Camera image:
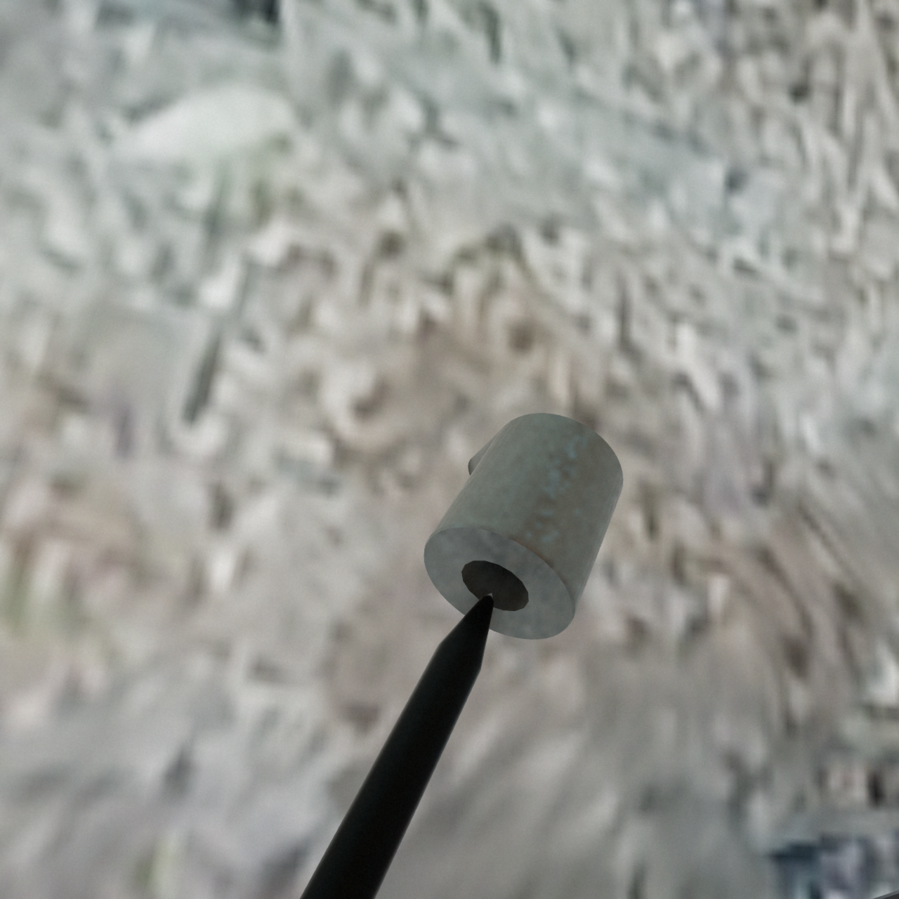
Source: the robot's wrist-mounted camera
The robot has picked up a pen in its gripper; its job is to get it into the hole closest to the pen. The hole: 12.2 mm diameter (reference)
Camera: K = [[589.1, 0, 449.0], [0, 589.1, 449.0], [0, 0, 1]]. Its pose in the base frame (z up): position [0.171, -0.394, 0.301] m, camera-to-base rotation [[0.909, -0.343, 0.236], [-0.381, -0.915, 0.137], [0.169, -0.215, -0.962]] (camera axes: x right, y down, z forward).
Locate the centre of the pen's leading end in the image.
(491, 592)
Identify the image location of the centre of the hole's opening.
(494, 586)
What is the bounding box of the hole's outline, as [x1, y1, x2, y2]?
[461, 560, 528, 611]
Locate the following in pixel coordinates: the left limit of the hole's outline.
(462, 568)
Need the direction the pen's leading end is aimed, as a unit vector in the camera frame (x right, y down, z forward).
[0.42, -0.56, 0.71]
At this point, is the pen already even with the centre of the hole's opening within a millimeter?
yes
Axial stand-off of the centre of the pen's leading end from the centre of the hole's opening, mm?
0 mm
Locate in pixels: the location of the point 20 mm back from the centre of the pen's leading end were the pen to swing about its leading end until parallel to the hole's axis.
(438, 695)
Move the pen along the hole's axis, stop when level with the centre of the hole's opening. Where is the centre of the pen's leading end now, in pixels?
(492, 591)
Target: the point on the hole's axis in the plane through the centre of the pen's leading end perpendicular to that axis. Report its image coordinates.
(493, 587)
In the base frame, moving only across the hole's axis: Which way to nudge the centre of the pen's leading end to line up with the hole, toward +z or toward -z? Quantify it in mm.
1 mm +z
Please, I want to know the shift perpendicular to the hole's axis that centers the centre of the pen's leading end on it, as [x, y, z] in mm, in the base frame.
[0.3, 0.8, 1.4]
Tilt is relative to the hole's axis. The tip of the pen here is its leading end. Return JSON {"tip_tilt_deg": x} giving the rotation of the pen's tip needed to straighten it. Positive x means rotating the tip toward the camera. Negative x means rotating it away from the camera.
{"tip_tilt_deg": 4}
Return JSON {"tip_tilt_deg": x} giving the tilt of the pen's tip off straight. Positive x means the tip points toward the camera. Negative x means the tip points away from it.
{"tip_tilt_deg": -4}
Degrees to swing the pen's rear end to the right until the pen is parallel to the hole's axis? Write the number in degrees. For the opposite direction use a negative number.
0
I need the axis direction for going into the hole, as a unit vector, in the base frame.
[0.76, 0.47, -0.44]
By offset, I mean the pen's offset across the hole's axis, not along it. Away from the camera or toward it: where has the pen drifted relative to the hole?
Away from it
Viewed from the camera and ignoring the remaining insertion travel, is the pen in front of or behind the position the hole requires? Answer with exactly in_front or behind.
behind
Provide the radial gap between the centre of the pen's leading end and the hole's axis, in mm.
2
